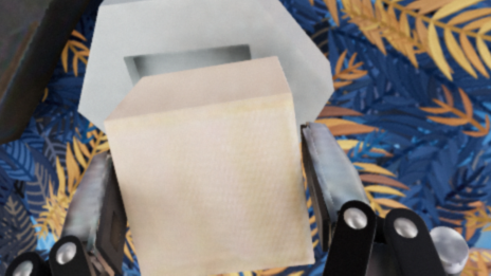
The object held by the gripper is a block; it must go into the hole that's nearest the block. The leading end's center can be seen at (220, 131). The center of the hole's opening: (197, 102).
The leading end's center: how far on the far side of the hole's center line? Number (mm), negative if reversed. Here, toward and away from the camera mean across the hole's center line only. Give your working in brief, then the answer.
Leading end at (220, 131), hole at (197, 102)
Gap along the axis ≈ 25.7 mm
Pushed straight in, it lands at (225, 96)
Its miss has a component of 11.6 px to the near side
Scale that way ≈ 1.57 px/mm
Offset = 11.6 / 1.57 = 7.4 mm
=> -7.4
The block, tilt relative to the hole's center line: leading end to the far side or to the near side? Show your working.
If it were straight, the block would be seen about 42° from end-on
It's seen about 21° from end-on
Its tail end leans 42 - 21 = 21° to the near side, so its leading end points to the far side
=> far side
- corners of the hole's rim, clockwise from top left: (122, 56), (248, 43), (265, 143), (156, 150)
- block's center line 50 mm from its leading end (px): (213, 183)
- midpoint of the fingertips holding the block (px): (210, 139)
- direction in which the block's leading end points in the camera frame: [0.06, -0.26, 0.96]
